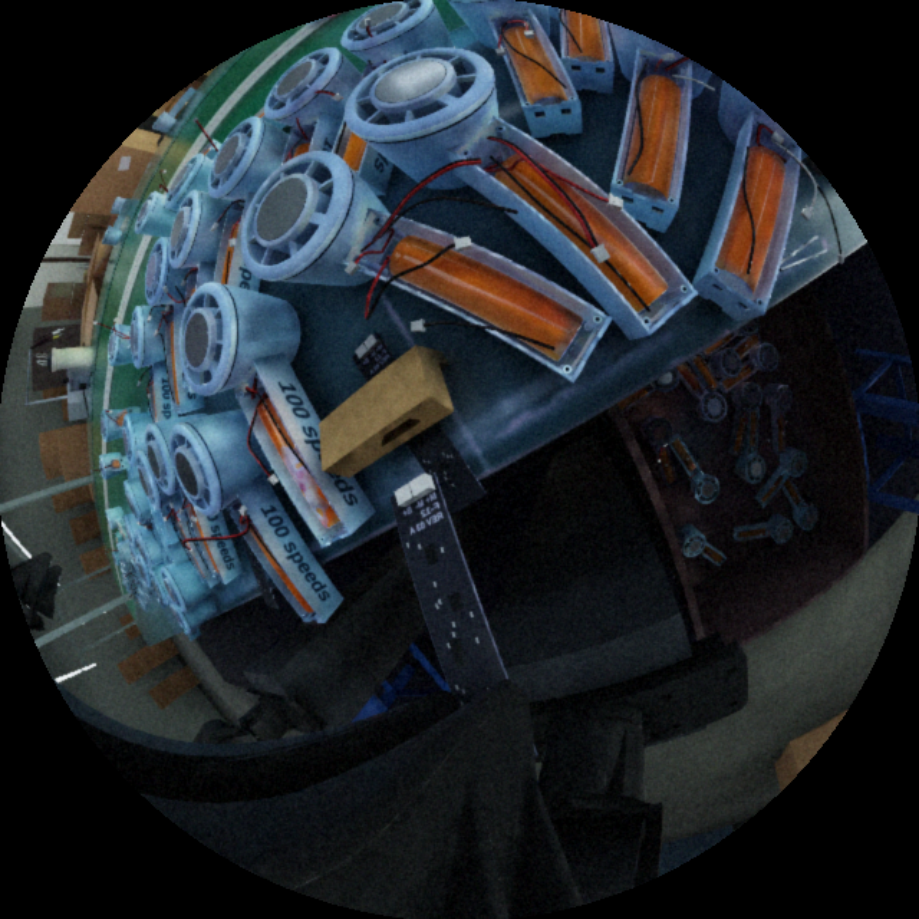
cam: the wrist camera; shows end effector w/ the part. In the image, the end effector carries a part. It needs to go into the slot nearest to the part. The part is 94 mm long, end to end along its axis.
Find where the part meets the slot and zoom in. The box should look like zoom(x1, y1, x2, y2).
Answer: zoom(230, 340, 630, 740)
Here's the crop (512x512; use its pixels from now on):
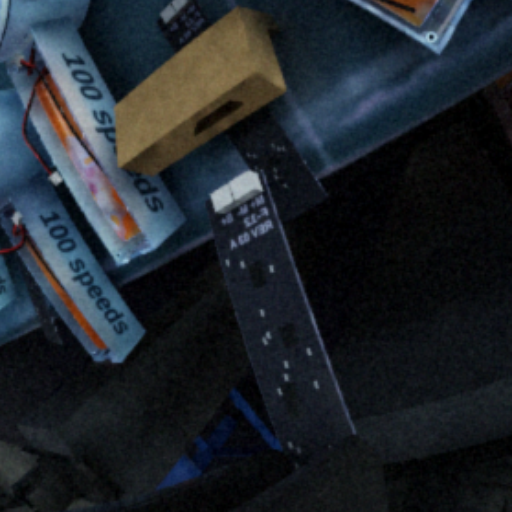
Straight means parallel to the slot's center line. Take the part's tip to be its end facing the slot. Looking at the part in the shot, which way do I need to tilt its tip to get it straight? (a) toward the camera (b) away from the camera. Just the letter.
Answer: a
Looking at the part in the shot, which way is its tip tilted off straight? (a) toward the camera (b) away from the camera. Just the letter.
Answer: b
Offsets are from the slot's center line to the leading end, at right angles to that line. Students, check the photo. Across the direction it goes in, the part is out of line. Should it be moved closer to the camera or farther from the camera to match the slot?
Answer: Farther
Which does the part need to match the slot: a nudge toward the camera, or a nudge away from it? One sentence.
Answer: It needs a nudge away from the camera.
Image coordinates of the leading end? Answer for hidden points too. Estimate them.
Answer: (227, 184)
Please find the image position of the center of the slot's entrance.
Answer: (213, 118)
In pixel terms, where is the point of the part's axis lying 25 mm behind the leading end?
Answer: (255, 278)
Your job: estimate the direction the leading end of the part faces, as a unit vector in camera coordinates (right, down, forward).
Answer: [-0.32, -0.84, 0.43]
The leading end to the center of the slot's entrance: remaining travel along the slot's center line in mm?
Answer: 23.9 mm
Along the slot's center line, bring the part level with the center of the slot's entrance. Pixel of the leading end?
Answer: (211, 106)
